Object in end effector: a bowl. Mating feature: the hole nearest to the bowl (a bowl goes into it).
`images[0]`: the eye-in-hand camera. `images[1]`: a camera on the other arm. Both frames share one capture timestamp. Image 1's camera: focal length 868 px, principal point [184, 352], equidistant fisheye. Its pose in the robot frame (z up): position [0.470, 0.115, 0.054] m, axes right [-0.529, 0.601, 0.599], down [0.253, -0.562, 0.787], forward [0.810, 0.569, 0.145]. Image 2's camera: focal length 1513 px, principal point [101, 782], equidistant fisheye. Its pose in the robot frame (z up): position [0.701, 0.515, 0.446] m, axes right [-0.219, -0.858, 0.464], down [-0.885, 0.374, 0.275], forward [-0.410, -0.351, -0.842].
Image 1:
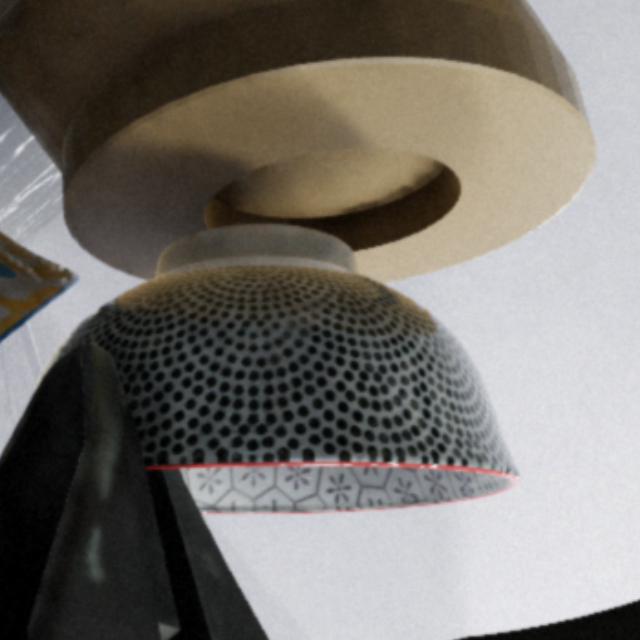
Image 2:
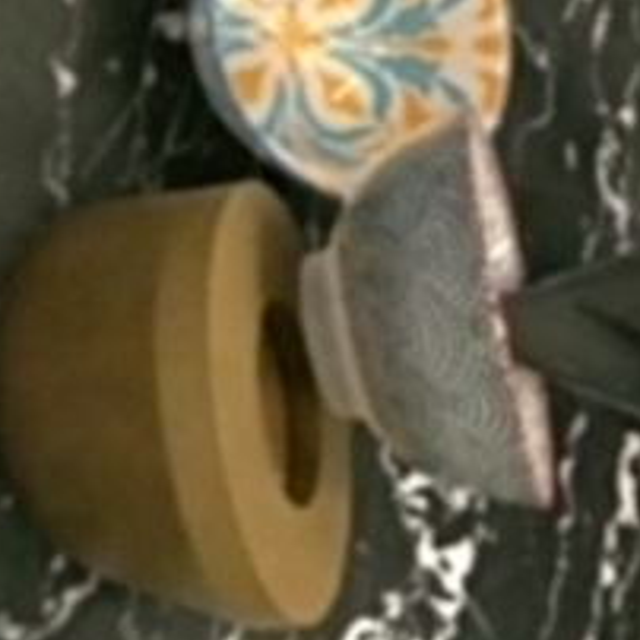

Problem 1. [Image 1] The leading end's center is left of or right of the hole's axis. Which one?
Left
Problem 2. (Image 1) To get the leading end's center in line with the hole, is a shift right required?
Yes
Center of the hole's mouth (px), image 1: [333, 209]
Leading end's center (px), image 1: [257, 260]
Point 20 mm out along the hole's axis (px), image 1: [344, 285]
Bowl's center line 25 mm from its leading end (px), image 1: [258, 359]
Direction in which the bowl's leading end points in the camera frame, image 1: [0.01, -0.97, 0.25]
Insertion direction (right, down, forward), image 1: [-0.07, -0.96, 0.26]
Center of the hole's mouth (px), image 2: [290, 402]
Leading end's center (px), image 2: [323, 336]
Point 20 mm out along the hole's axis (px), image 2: [356, 394]
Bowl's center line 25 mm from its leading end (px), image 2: [405, 322]
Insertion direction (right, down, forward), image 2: [-0.91, 0.03, 0.42]
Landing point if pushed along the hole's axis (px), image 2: [291, 341]
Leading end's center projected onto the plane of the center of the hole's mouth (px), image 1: [253, 223]
